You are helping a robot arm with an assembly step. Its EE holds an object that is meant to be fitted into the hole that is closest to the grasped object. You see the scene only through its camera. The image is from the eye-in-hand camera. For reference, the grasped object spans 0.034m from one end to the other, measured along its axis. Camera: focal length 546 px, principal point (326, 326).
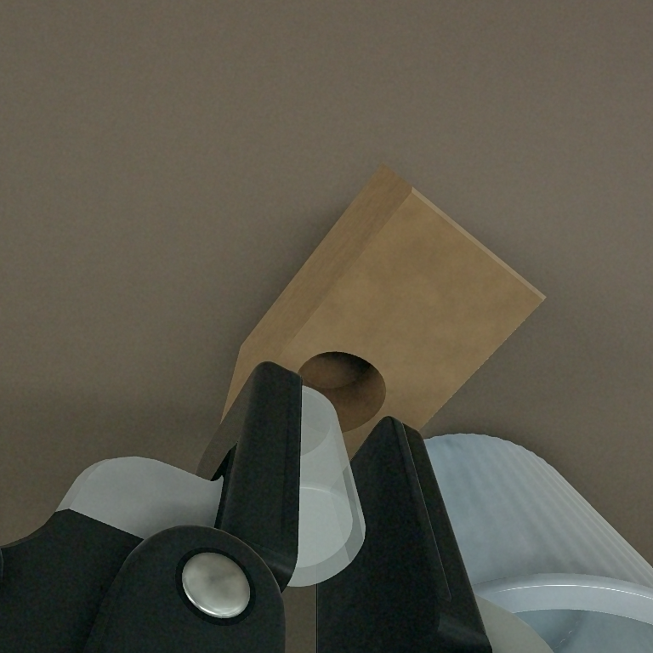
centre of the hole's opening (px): (338, 393)
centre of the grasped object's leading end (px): (293, 423)
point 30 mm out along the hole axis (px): (350, 501)
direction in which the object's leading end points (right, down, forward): [-0.10, -0.23, 0.97]
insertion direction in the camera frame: [-0.04, -0.38, 0.92]
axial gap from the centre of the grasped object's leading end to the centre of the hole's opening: 4.3 mm
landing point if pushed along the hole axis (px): (293, 411)
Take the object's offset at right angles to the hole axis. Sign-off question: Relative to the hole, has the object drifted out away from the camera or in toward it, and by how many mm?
Out away from the camera, 3.5 mm
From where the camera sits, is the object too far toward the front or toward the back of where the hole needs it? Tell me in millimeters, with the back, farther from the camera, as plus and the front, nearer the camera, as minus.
+3.5 mm
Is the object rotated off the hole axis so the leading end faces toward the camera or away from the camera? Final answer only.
away
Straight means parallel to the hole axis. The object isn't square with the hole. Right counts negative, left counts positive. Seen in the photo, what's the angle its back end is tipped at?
-4°
